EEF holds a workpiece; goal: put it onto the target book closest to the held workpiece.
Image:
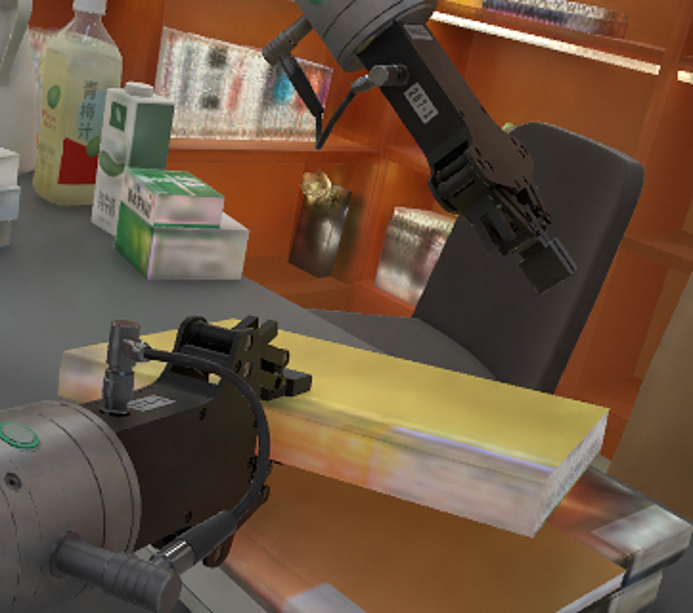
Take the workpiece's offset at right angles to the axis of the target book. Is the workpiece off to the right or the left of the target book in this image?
The left
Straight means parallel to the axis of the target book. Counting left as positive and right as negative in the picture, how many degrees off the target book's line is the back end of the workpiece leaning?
3.5°
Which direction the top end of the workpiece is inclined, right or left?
It is inclined to the left.
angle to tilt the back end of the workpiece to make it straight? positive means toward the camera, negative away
+9.5°
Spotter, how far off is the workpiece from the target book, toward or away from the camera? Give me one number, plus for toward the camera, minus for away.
-14.0 mm
